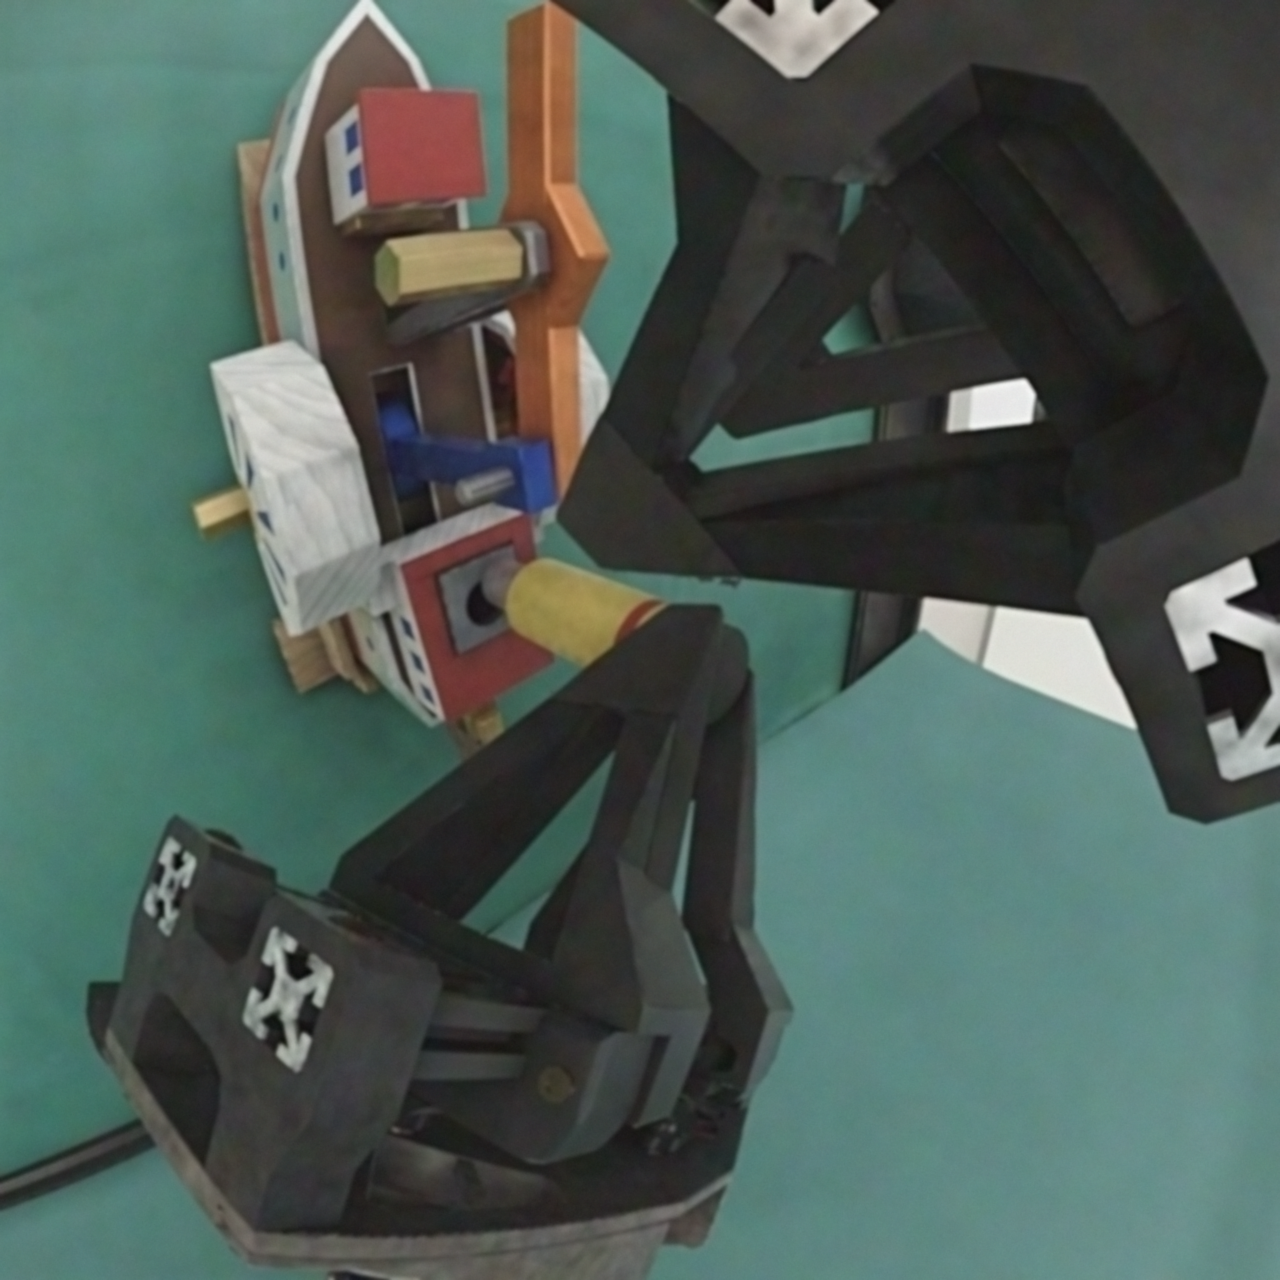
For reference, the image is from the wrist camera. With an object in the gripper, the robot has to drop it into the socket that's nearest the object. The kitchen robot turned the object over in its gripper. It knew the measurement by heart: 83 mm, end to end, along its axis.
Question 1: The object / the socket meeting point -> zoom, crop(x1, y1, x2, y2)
crop(410, 510, 590, 690)
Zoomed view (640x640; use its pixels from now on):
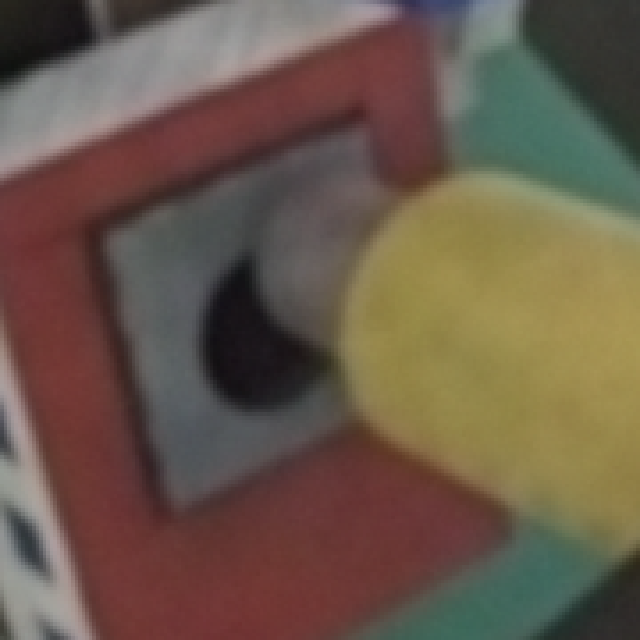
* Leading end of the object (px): (313, 249)
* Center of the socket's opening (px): (272, 329)
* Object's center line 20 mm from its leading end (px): (453, 311)
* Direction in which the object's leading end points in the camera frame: [-0.70, -0.30, 0.65]
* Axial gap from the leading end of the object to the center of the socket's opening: 0.8 mm
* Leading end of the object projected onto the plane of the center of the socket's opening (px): (307, 247)
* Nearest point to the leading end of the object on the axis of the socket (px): (277, 331)
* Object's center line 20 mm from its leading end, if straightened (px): (457, 312)
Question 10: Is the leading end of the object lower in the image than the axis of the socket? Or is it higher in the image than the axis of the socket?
Higher
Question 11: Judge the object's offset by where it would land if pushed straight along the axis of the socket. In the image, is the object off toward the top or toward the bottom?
Top
